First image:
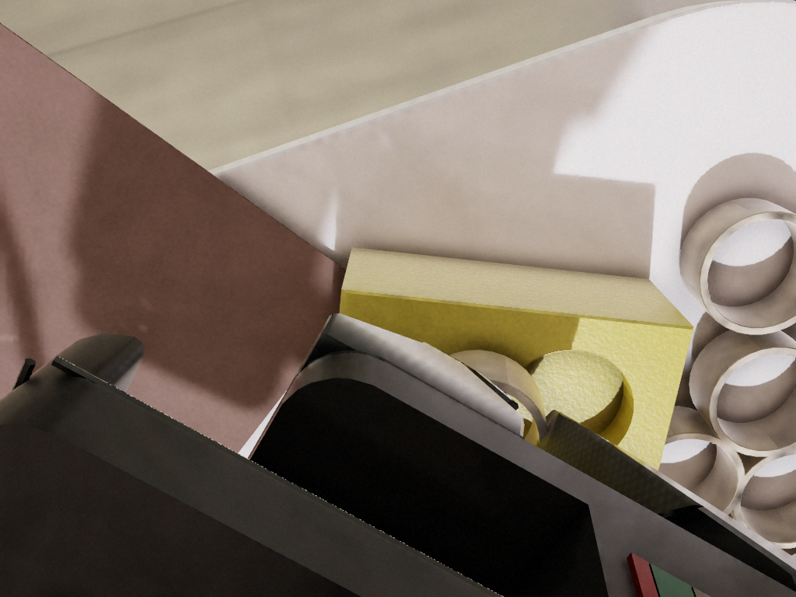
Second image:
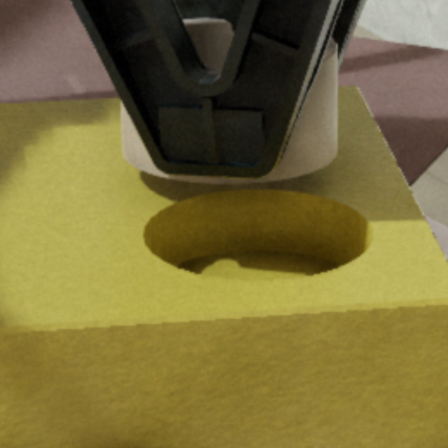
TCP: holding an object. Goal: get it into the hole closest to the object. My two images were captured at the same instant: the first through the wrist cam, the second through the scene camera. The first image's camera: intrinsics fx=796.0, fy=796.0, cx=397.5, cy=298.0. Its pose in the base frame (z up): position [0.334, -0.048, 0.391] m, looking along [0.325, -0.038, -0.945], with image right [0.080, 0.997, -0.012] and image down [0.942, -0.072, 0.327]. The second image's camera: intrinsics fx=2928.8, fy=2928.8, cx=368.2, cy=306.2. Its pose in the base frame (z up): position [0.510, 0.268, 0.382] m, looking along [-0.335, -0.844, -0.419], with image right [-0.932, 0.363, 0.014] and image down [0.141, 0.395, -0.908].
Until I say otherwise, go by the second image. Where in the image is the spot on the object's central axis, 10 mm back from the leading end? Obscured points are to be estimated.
[229, 69]

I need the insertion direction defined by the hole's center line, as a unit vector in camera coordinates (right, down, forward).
[-0.01, 0.91, 0.42]

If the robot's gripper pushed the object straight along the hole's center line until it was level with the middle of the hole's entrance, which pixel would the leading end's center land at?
[229, 173]

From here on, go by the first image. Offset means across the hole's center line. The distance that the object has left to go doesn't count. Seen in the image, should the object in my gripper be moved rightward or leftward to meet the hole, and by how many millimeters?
Rightward, 17 mm

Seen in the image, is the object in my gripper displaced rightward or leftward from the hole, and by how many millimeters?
Leftward, 17 mm

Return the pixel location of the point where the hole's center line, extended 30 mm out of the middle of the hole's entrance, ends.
[601, 495]

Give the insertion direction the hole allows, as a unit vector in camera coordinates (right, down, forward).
[0.01, -0.33, 0.95]

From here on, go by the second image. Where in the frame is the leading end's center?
[229, 151]

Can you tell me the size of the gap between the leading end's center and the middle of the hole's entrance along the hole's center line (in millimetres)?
3 mm

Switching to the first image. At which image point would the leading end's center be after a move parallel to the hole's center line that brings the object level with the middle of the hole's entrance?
[475, 404]

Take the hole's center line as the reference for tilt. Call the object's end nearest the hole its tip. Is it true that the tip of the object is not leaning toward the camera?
Yes

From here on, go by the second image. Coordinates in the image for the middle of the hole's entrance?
[258, 233]

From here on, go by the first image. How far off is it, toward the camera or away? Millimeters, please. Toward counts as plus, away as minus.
+7 mm

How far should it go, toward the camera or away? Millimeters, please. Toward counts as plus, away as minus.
-7 mm

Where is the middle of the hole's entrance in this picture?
[567, 410]

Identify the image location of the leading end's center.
[476, 411]

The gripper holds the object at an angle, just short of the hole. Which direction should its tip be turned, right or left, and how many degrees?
Left, 4 degrees

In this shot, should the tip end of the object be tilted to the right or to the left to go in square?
It should be tilted to the left.

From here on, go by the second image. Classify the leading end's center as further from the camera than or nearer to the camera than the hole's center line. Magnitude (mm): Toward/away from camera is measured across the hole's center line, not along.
further, 18 mm
